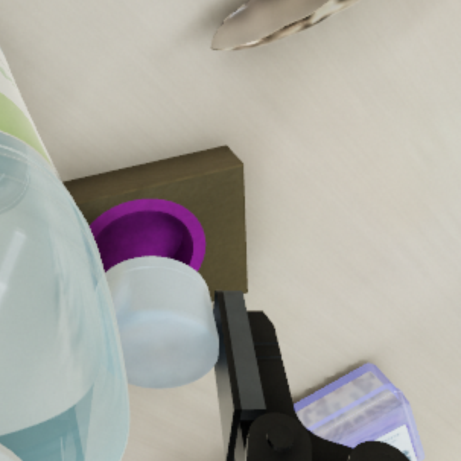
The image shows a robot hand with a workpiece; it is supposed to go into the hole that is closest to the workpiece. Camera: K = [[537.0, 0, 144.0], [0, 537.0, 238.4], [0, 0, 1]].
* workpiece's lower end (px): (152,297)
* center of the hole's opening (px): (141,256)
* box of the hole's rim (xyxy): [88, 210, 193, 298]
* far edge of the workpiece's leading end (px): (166,333)
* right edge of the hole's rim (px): (191,237)
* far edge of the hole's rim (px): (156,294)
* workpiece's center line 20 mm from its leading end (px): (151,355)
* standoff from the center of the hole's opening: 29 mm
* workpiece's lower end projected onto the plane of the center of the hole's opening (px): (131,243)
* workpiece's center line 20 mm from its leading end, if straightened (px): (170,347)

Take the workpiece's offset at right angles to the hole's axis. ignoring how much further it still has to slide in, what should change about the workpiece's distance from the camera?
make it farther

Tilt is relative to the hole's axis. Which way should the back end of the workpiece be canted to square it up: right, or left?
It should be canted right.

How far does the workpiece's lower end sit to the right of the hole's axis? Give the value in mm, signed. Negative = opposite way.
-2

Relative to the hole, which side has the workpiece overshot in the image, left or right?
Left
